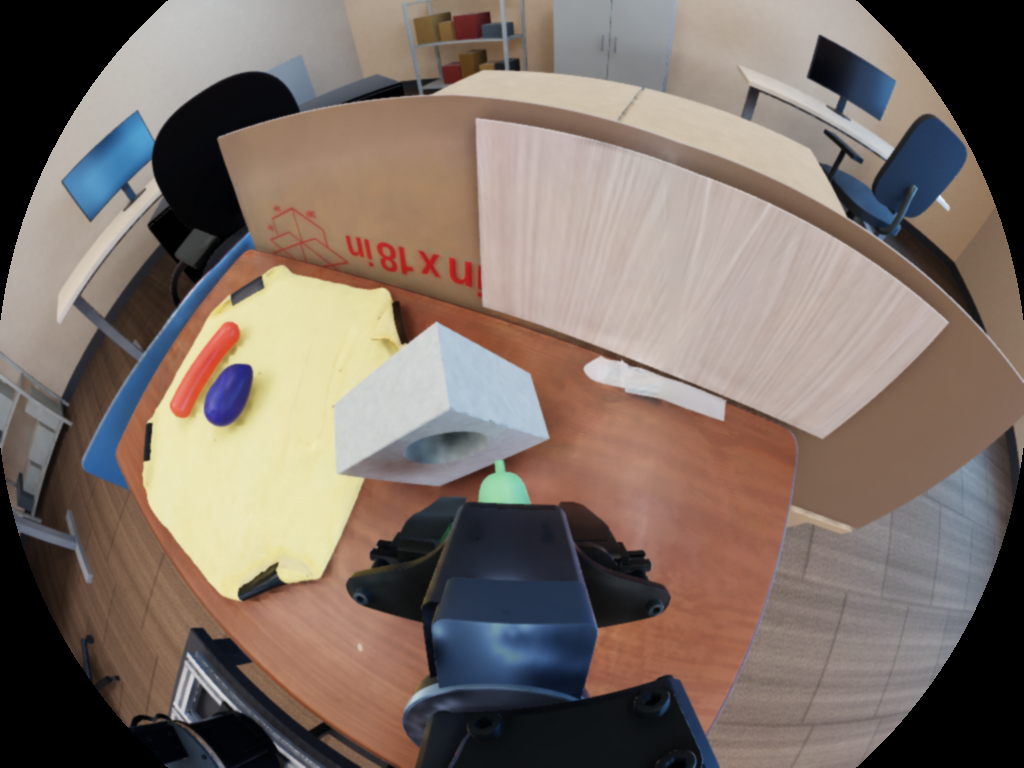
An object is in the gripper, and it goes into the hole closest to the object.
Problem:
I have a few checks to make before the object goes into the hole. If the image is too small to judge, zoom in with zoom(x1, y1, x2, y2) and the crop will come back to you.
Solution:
zoom(310, 280, 590, 560)
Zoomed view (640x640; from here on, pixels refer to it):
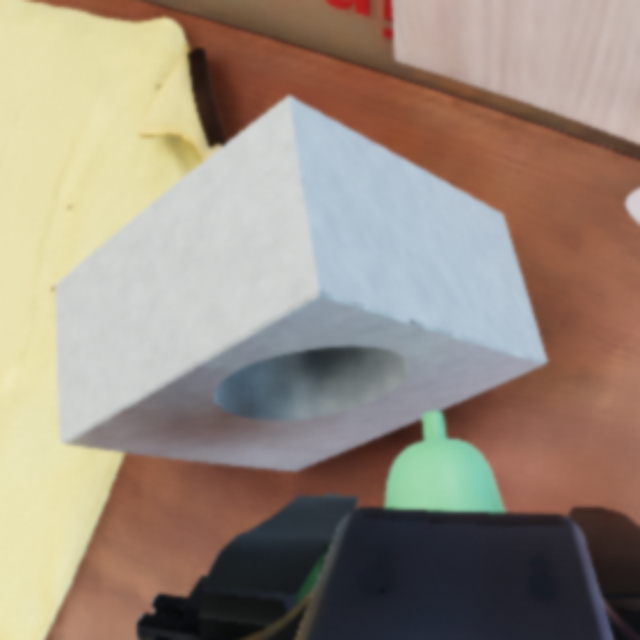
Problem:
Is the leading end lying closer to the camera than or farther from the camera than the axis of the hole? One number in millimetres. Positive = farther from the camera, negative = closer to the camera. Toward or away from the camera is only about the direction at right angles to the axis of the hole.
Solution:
0.1
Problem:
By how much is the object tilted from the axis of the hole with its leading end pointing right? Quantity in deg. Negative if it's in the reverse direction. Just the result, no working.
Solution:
7
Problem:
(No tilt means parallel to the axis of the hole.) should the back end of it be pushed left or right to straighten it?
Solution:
right
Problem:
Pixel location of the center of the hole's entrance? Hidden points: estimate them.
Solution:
(312,386)
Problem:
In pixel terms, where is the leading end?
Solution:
(432,412)
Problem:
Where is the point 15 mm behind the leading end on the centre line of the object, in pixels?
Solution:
(440,485)
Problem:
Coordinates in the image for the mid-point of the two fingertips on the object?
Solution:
(460,547)
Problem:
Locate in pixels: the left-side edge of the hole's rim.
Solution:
(216,404)
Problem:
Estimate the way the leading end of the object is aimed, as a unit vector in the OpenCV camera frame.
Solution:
[-0.11, -0.86, 0.50]
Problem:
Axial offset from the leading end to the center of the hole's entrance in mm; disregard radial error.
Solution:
10.3 mm
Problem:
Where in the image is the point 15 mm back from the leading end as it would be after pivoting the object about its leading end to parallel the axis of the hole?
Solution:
(449,484)
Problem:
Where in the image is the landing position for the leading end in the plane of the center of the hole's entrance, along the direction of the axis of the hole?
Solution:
(421,365)
